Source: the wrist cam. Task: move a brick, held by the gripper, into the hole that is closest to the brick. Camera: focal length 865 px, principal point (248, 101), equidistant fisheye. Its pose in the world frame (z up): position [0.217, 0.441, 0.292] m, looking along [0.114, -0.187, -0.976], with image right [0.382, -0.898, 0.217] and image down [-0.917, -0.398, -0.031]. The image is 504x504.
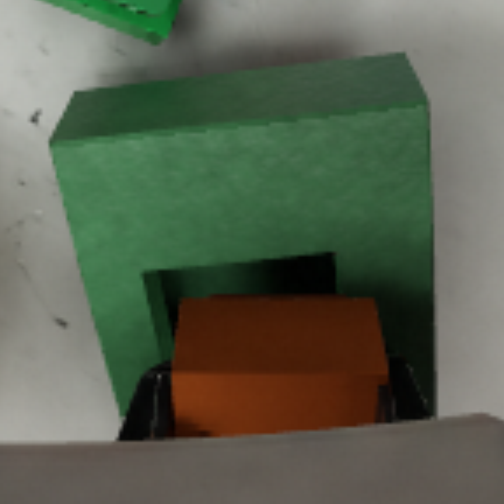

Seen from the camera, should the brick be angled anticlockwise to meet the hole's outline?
Yes
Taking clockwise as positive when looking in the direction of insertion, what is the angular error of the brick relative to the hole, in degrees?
7°
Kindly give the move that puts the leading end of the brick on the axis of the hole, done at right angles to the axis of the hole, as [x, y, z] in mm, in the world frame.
[-1.5, 4.2, -0.9]
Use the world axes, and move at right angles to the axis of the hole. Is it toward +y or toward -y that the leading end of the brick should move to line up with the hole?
+y
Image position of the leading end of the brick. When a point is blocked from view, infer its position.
(276, 353)
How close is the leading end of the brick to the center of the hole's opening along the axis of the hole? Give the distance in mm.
4 mm
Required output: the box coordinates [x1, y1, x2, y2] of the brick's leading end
[198, 292, 355, 406]
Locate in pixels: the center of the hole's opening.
(250, 339)
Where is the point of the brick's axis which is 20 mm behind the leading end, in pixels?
(277, 431)
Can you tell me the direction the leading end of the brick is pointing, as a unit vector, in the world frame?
[0.46, -0.03, -0.89]
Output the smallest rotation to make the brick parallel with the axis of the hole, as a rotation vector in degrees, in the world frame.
[0, 1, 0]
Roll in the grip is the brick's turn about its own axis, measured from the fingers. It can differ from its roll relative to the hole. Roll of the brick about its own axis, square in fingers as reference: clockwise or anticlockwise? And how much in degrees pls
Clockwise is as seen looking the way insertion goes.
Clockwise, 5°
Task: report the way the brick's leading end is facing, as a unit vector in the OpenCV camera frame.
[0.01, -0.39, 0.92]
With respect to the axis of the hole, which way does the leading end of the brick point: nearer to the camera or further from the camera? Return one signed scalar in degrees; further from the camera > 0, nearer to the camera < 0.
-1
